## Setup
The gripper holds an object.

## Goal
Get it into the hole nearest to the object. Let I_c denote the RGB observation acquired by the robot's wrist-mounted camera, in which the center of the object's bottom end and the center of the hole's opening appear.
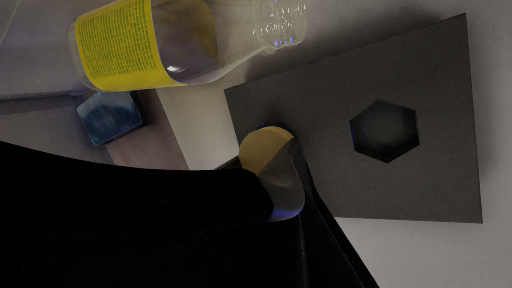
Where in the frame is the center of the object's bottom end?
(272,153)
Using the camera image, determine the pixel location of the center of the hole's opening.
(274,146)
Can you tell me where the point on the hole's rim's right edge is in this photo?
(300,150)
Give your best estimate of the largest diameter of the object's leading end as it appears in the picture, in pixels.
55 px
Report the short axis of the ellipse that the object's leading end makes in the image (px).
51 px
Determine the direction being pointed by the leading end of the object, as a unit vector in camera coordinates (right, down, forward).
[0.36, -0.18, 0.91]
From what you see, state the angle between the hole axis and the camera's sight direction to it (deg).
30°
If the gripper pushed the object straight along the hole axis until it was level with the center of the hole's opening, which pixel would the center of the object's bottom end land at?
(280,147)
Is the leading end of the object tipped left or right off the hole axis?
Left
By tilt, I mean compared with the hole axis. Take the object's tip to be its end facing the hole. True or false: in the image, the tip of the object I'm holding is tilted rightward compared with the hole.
False
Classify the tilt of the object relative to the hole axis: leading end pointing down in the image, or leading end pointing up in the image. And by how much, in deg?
Down, 7°
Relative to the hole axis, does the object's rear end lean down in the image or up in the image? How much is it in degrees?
Up, 7°
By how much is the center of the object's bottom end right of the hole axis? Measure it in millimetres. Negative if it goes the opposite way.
4.3
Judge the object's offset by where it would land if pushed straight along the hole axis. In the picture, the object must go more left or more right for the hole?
More left
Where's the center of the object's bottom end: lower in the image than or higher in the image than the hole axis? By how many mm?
Lower, 0.1 mm
